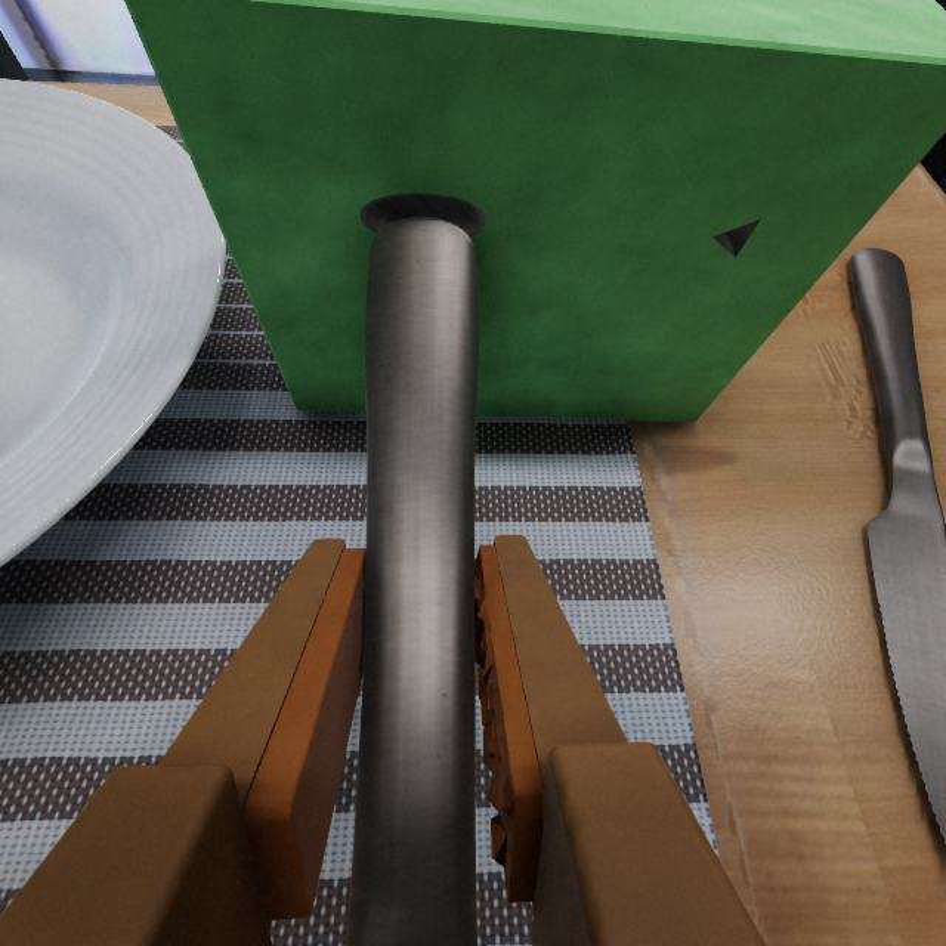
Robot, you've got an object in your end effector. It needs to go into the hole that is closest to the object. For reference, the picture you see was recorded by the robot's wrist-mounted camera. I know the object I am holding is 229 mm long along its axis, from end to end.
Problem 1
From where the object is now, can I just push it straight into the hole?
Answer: Yes. It's lined up and straight, so push it straight in.
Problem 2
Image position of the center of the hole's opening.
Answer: (423, 219)
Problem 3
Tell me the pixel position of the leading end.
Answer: (424, 222)
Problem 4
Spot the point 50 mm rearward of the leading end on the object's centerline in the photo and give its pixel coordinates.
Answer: (419, 440)
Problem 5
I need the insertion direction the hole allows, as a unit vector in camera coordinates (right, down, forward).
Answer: [-0.02, -0.88, 0.47]
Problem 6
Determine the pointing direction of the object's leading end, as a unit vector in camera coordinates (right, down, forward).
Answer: [-0.03, -0.88, 0.47]
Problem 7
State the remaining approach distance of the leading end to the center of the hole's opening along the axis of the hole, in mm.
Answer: 1.9 mm
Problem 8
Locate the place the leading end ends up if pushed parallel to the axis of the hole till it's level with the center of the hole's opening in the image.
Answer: (424, 216)
